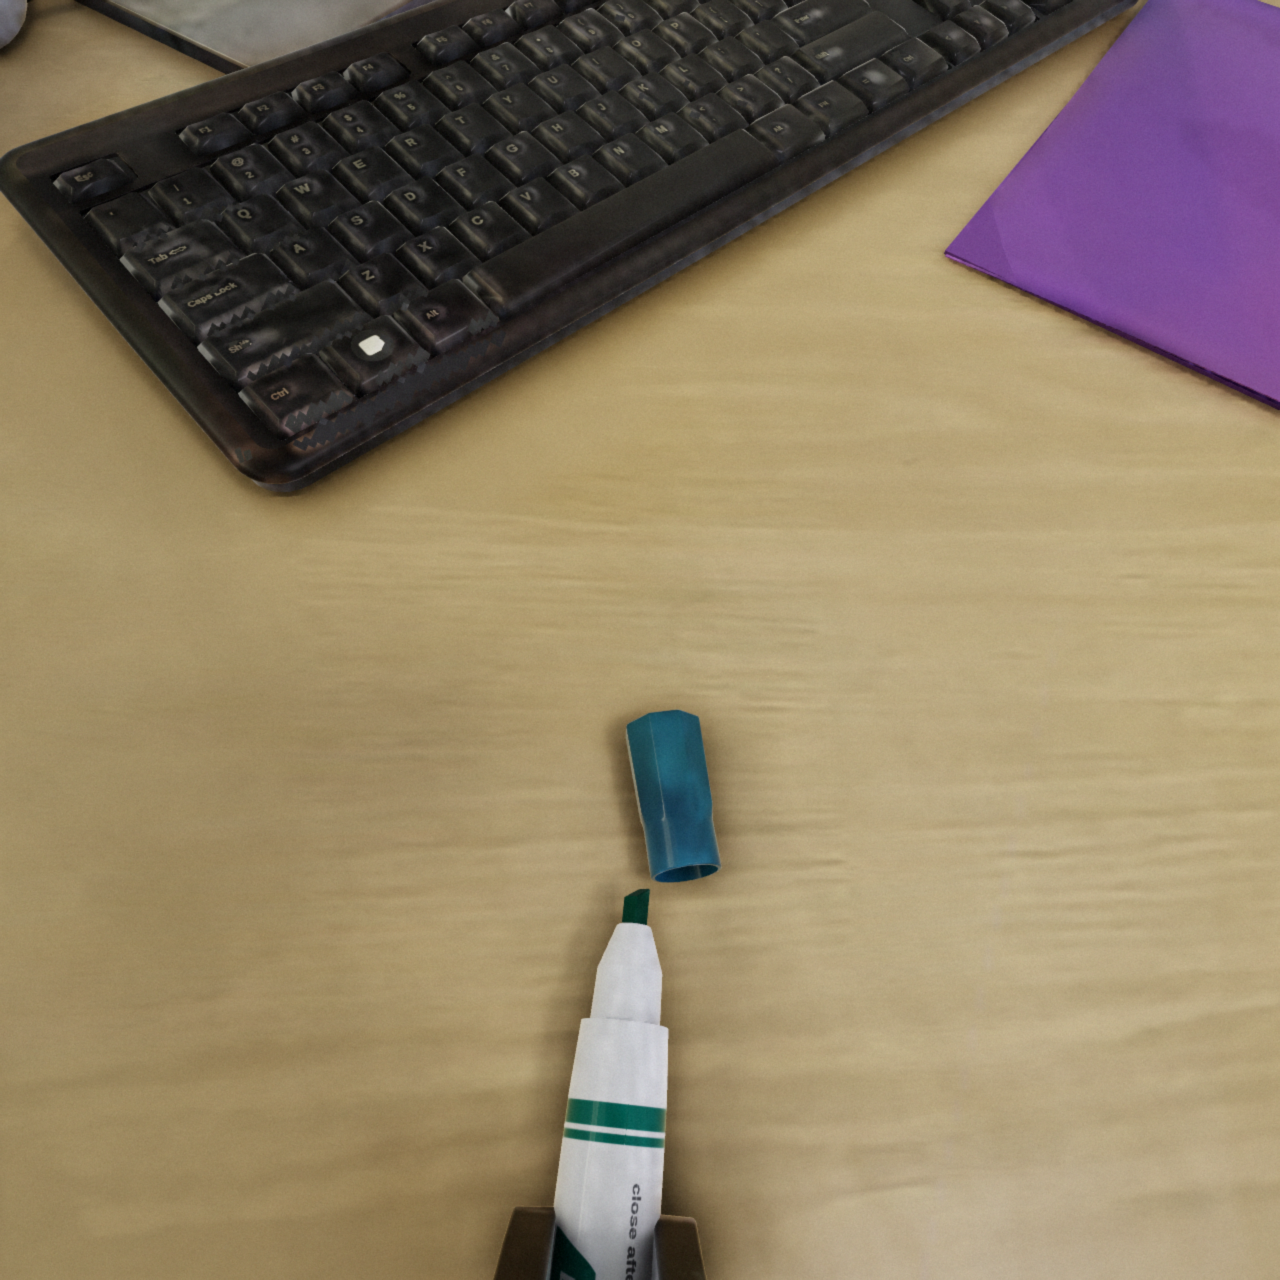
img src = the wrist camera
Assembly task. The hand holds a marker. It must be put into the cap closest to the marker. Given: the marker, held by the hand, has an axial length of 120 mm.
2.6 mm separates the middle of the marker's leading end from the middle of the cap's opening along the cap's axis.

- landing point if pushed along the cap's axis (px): (638, 874)
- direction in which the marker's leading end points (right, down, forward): [0.10, -0.86, 0.49]
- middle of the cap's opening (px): (686, 873)
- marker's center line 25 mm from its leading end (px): (627, 1027)
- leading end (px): (640, 887)
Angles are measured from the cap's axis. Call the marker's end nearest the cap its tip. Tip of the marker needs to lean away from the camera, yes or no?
No
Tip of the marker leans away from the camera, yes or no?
Yes
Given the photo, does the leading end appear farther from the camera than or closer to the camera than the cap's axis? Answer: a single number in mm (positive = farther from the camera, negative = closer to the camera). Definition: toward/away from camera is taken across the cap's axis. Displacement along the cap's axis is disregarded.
-6.3
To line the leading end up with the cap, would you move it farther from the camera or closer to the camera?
farther
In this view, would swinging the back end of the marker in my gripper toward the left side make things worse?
Yes
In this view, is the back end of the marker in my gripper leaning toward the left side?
Yes
